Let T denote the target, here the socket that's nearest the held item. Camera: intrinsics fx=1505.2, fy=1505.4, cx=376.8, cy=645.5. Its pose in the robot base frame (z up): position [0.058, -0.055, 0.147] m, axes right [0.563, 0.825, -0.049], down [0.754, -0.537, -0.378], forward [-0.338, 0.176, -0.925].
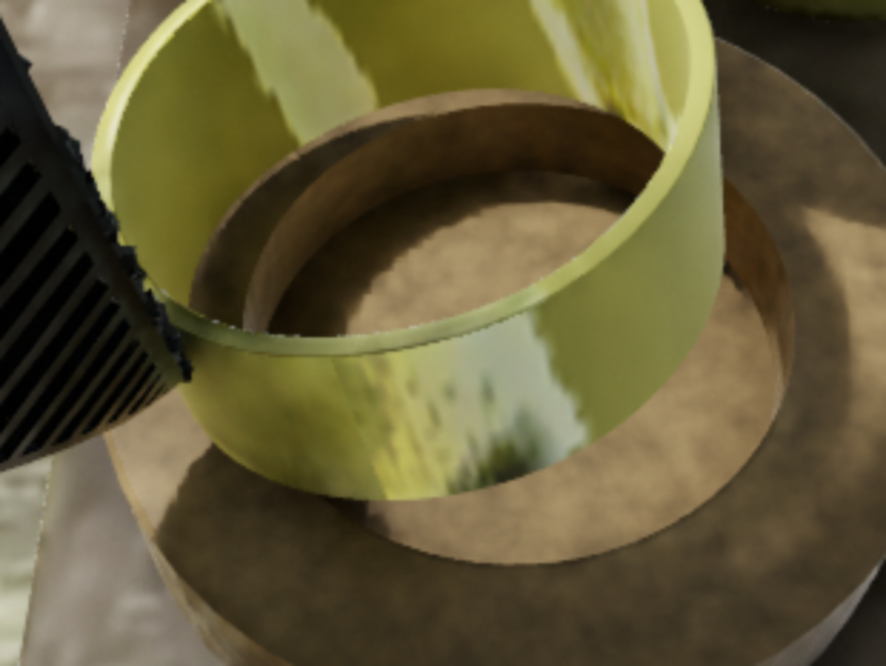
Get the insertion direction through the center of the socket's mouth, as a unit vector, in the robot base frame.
[0.00, 0.00, -1.00]

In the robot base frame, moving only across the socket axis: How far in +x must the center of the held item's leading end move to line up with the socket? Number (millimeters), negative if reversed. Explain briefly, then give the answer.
Move right ≈ 7.5 mm, along [0.60, 0.80, 0.00]
Move away from the camera ≈ -0.1 mm, along [-0.80, 0.60, 0.00]
x: 7.5 × 0.6 + -0.1 × -0.8 = 4.6 mm
So: 4.6

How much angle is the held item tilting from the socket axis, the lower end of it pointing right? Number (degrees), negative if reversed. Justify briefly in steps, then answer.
Lower end at (437, 276)
20 mm back along its center line: (389, 105)
If it were straight, that would be at (434, 124)
The difference has a component of 46.2 px left
At about 12.43 px/mm, that's 46.2 / 12.43 = 3.7 mm
Its tail end leans asin(3.7 / 20) = 11° that way, so its lower end points right
So: 11

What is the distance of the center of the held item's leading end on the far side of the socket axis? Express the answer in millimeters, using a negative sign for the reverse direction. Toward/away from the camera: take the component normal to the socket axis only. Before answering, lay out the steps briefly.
Lower end at (437, 276), socket at (516, 318)
Gap along the axis ≈ 6.4 mm
Pushed straight in, it lands at (438, 317)
Its miss has a component of 0.6 px away from the camera
Scale that way ≈ 8.8 px/mm
Offset = 0.6 / 8.8 = 0.1 mm
So: 0.1

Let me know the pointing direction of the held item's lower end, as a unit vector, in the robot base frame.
[0.21, 0.08, -0.98]

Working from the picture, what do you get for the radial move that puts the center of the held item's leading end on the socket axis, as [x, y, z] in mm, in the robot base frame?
[4.5, 5.9, 0.0]

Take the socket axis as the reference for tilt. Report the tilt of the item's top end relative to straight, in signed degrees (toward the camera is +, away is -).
-7°

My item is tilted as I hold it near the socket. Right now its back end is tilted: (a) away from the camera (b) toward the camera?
a
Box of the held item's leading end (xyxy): [171, 80, 724, 506]
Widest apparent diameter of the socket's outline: 552 px
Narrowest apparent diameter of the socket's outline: 457 px
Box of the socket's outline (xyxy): [244, 103, 795, 564]
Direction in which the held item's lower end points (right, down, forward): [0.23, 0.49, 0.84]
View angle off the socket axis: 35°
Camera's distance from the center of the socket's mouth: 14.8 cm
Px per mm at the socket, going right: 10.5
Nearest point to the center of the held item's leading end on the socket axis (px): (518, 277)
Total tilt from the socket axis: 13°
